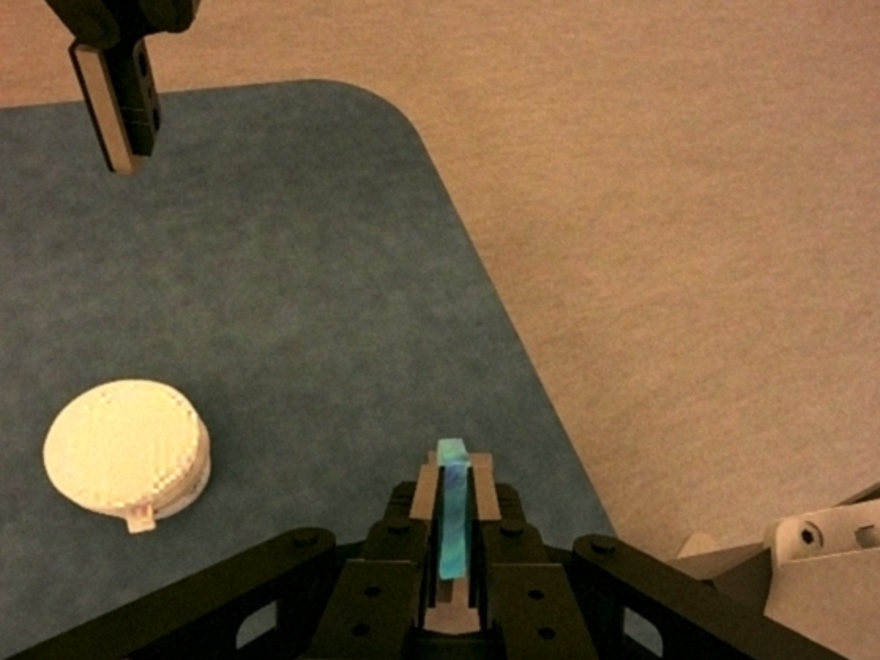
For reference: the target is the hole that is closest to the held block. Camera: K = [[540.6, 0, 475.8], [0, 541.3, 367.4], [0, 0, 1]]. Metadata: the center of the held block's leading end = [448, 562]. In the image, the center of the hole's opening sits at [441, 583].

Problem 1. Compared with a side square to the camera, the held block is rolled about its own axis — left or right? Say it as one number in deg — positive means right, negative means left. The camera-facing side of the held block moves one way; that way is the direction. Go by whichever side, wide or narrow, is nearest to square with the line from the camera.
12
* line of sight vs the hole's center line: 45°
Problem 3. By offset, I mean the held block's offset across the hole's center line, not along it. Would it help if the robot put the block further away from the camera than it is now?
Yes
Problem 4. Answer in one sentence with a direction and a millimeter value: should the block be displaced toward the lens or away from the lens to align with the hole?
It should be displaced 5 mm away from the lens.
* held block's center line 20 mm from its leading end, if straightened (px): [452, 512]
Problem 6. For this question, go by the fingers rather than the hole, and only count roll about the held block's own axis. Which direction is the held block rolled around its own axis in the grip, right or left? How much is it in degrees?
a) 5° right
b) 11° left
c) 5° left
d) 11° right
d
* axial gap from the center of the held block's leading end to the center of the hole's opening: 1.4 cm
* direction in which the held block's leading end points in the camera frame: [-0.05, 0.92, 0.39]
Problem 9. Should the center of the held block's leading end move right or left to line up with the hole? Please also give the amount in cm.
left, 0.2 cm
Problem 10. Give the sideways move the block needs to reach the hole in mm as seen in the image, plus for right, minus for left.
-2 mm
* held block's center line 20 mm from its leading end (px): [451, 511]
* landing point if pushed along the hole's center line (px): [446, 594]
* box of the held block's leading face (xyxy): [434, 545, 464, 580]
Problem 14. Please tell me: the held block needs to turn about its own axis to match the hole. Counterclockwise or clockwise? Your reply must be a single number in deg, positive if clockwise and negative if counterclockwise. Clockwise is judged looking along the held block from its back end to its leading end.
10
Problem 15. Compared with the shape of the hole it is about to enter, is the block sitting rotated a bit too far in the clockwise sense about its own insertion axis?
No
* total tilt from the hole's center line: 2°
